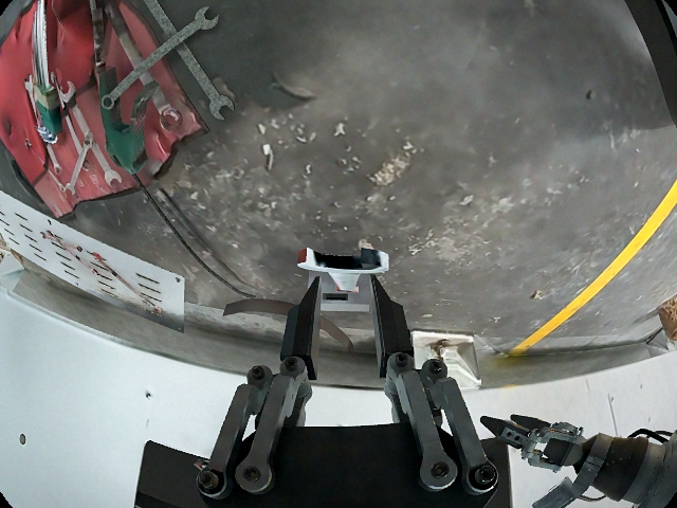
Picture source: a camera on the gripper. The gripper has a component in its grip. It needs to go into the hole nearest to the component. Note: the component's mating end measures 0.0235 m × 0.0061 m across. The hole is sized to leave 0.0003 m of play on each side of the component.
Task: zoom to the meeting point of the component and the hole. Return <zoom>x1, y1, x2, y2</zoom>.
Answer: <zoom>310, 220, 420, 330</zoom>
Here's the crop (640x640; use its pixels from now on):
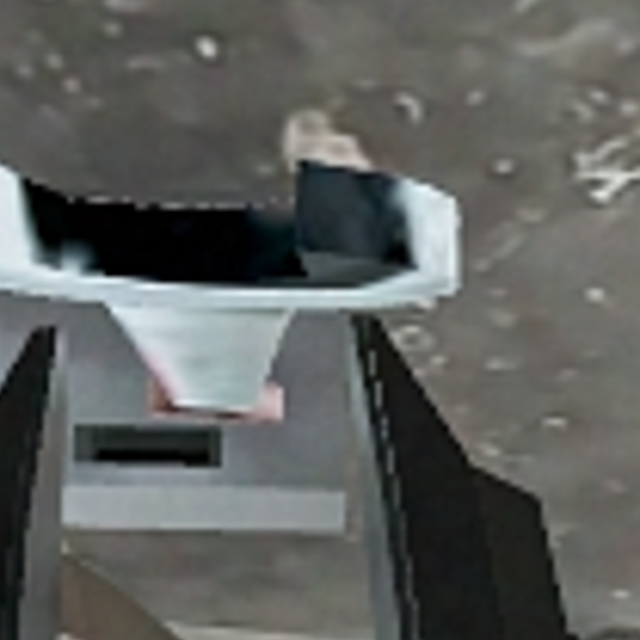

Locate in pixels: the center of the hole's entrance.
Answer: (146, 445)

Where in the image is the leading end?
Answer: (215, 403)

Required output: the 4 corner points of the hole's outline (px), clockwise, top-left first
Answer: (84, 427), (211, 429), (209, 464), (82, 461)

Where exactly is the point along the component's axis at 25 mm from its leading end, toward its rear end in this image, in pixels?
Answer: (214, 396)

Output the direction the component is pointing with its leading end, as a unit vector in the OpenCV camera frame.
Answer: [0.04, 0.17, 0.98]

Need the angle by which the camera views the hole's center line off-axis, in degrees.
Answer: 14.9

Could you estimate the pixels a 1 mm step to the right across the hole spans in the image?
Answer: 5.3

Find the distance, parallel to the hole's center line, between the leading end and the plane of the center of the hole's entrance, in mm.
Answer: Hard to tell from nearly end-on: roughly 8 to 41 mm. A side view would help.

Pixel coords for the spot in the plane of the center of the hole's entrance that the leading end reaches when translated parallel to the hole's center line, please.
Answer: (219, 421)

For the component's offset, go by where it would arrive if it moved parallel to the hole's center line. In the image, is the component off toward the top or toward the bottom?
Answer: Top

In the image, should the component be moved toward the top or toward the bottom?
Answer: Bottom

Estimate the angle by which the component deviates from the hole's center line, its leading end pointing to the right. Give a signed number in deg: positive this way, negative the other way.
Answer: -2.3

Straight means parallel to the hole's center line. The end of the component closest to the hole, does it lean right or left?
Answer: It leans left.

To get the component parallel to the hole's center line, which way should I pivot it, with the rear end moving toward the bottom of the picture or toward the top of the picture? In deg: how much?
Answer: 12.7 deg up

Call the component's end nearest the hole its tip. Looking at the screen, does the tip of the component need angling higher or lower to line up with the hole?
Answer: Lower

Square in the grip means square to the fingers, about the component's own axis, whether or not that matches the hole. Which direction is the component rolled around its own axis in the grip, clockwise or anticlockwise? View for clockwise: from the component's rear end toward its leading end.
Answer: Clockwise
